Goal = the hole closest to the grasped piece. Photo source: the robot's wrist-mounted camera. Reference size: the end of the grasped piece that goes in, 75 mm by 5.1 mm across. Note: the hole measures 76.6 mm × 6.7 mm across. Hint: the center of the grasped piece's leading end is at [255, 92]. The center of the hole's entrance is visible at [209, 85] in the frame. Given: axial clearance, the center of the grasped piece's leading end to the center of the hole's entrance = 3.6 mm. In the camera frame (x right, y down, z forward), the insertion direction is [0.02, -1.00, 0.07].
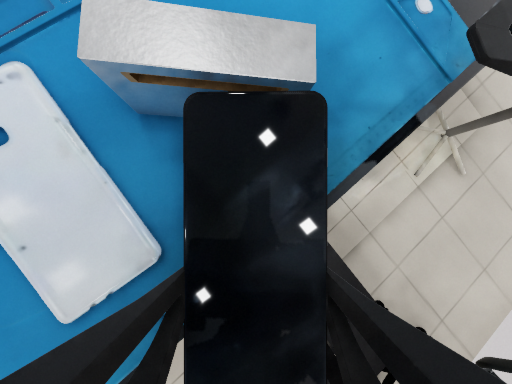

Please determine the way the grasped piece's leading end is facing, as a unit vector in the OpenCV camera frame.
[0.01, -1.00, -0.01]
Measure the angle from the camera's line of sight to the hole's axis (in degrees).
57.0°
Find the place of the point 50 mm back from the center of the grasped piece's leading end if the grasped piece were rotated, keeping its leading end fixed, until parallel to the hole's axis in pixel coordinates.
[253, 186]
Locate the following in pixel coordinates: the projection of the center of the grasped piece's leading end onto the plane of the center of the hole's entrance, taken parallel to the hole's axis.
[256, 86]
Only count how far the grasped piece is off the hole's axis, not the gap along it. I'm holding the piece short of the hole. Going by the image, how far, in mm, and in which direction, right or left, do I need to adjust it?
24 mm, left
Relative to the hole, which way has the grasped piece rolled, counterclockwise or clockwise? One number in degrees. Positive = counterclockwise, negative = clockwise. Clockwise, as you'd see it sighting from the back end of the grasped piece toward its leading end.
8.0
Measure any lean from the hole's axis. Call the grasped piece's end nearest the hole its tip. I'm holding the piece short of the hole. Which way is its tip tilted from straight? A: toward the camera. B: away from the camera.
A
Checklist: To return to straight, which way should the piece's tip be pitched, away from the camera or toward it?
The tip should be pitched 4.2° away from the camera.
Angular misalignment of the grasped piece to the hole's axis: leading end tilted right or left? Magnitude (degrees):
left, 1.3°
